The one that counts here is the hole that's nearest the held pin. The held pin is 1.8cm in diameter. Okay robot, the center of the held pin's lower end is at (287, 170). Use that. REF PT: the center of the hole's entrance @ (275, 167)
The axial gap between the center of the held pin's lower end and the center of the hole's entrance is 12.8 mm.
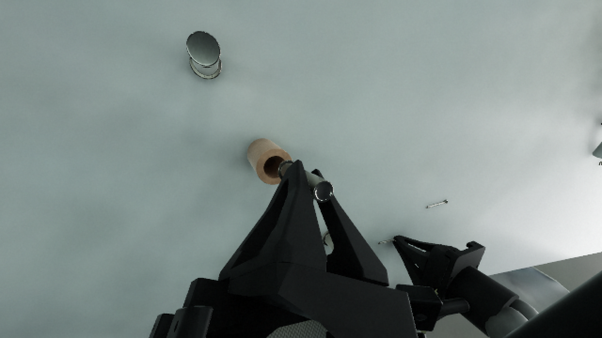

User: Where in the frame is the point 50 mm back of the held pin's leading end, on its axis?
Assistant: (314, 186)

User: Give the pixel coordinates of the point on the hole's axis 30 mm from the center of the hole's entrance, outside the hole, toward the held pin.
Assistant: (286, 179)

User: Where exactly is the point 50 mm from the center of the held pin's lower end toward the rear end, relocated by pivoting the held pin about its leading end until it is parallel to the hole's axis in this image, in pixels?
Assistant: (313, 195)

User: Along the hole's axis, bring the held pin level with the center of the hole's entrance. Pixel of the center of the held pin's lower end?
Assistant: (282, 165)

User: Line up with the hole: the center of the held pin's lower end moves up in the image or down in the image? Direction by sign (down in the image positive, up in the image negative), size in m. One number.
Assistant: 0.000

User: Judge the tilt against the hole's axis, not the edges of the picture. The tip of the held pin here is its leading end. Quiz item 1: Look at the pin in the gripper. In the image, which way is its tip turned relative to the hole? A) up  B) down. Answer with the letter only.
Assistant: B

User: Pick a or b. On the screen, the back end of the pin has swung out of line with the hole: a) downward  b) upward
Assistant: b

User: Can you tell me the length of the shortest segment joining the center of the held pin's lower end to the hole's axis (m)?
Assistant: 0.007 m
